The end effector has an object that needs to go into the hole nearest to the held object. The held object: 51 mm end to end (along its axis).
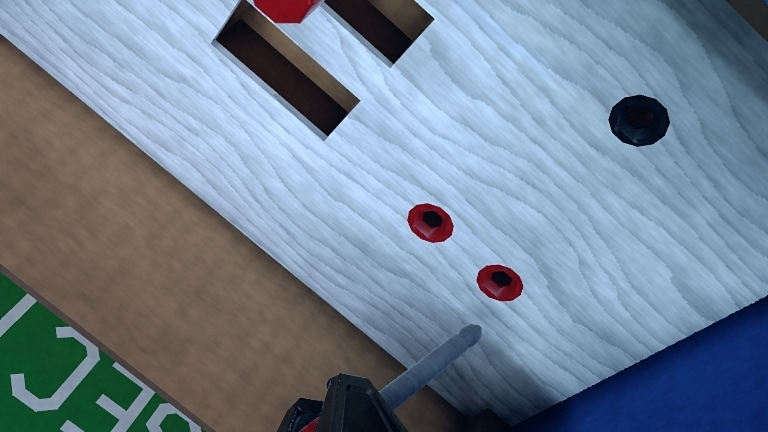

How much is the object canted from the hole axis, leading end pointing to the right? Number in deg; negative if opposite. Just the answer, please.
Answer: 18

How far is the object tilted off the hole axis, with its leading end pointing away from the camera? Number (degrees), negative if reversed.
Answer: 12

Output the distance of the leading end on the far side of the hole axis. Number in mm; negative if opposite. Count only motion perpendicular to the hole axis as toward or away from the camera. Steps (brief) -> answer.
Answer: Leading end at x=478, y=328, hole at x=499, y=283
Gap along the axis ≈ 15.4 mm
Pushed straight in, it lands at x=497, y=279
Its miss has a component of 2.4 px nearer to the camera
Scale that way ≈ 3.45 px/mm
Offset = 2.4 / 3.45 = 0.7 mm
Answer: -0.7
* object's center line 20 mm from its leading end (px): x=425, y=370
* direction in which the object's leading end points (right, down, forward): [0.57, -0.27, 0.77]
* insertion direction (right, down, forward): [0.34, -0.57, 0.75]
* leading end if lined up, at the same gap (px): x=481, y=332
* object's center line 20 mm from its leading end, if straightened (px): x=450, y=402
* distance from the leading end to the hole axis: 1.1 mm
